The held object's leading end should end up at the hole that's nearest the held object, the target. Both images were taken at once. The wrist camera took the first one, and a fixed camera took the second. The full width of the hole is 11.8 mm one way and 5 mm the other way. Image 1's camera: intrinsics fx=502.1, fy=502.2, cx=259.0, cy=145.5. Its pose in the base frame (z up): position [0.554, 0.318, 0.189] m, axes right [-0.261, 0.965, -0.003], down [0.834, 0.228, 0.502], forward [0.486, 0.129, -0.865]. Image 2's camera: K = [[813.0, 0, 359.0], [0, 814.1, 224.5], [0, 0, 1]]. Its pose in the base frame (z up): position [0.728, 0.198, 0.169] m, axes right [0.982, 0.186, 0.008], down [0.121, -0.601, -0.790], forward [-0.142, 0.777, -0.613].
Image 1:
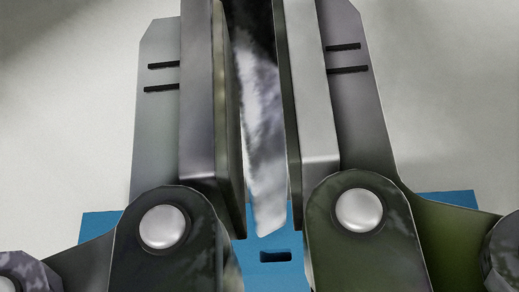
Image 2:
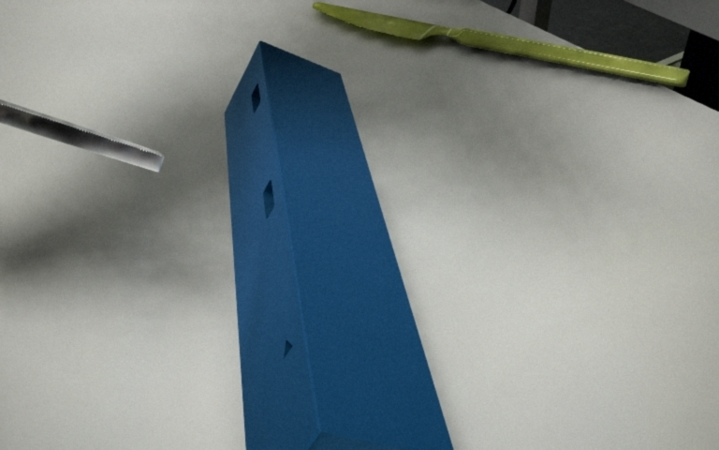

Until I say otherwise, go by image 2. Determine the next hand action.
Twist the held object 27° clockwise, as seen from its rear end. Then guide it straight in.
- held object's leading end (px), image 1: (270, 227)
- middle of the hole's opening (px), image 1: (275, 255)
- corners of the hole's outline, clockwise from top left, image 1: (259, 249), (291, 248), (291, 261), (259, 262)
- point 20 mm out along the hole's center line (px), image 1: (272, 235)
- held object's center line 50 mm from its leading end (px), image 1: (259, 142)
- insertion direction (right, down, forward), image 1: [0.08, 0.52, 0.85]
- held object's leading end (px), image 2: (160, 162)
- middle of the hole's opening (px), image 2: (268, 199)
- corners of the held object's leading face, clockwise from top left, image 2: (160, 151), (166, 157), (160, 173), (155, 167)
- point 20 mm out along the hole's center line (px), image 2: (192, 174)
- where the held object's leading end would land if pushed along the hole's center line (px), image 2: (269, 198)
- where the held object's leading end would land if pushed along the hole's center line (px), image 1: (275, 256)
